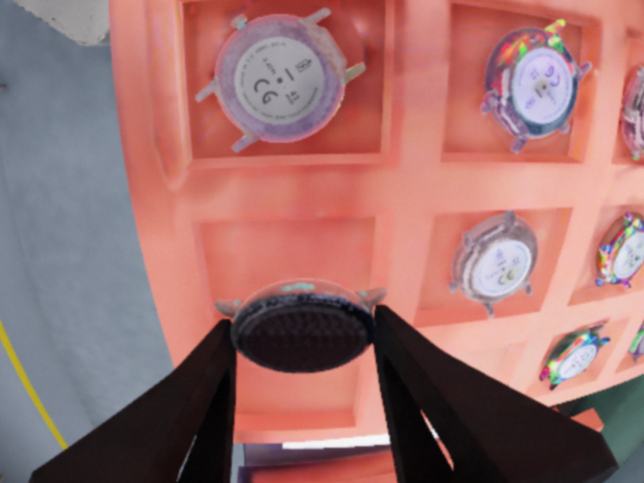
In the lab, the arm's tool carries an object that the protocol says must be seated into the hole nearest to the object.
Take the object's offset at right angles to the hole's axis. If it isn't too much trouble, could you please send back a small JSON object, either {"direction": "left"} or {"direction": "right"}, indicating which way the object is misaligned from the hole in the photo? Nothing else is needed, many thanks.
{"direction": "right"}
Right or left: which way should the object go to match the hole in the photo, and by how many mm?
Left, 4.4 mm
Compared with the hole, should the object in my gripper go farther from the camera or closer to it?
It should go farther from the camera.
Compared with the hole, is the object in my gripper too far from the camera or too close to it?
It's too close to the camera.
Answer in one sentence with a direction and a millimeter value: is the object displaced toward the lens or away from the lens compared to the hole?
It is displaced 6.9 mm toward the lens.
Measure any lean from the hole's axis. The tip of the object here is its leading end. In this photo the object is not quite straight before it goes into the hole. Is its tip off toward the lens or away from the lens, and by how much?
Toward the lens, 14°
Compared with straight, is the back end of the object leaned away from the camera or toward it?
Away from the camera
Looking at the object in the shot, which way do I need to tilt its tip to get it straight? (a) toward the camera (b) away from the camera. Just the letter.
b
